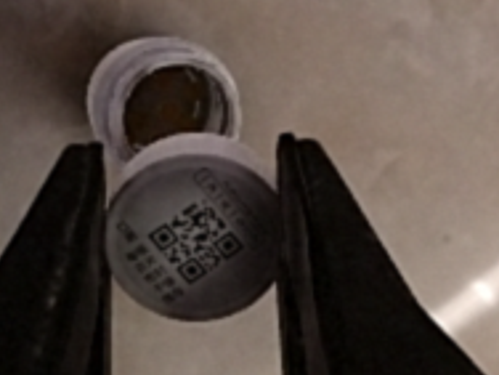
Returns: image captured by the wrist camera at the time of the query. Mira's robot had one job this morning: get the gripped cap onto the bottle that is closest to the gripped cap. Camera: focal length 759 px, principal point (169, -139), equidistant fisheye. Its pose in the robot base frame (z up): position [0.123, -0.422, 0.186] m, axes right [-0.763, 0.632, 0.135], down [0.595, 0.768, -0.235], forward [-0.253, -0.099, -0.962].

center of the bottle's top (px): (179, 120)
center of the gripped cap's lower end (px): (197, 216)
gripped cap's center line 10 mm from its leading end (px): (196, 238)
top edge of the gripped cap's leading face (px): (197, 132)
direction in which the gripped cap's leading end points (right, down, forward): [0.05, 0.15, 0.99]
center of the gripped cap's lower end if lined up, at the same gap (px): (199, 133)
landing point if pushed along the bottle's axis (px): (177, 191)
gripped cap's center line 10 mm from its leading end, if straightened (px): (209, 232)

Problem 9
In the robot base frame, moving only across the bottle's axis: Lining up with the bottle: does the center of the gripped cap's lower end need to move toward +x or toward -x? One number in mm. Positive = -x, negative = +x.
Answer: +8

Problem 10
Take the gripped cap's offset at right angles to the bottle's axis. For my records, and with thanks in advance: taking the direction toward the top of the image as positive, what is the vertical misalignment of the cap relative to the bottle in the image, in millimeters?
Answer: -13 mm

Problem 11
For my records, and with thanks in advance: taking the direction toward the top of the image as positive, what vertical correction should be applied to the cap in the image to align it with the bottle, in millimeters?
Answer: +13 mm

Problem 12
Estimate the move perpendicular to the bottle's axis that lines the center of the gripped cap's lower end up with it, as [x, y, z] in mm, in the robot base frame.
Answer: [-8.4, -9.7, 0.0]

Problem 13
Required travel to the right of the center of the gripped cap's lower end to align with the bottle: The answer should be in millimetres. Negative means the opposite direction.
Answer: 0

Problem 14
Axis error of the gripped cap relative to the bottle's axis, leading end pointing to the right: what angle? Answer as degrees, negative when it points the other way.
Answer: +10

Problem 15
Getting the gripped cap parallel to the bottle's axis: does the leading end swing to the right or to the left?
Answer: left

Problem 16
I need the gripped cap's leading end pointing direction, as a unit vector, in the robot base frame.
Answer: [-0.20, 0.05, -0.98]

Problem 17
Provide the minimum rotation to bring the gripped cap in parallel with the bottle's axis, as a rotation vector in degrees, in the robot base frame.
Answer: [-3, -11, 0]
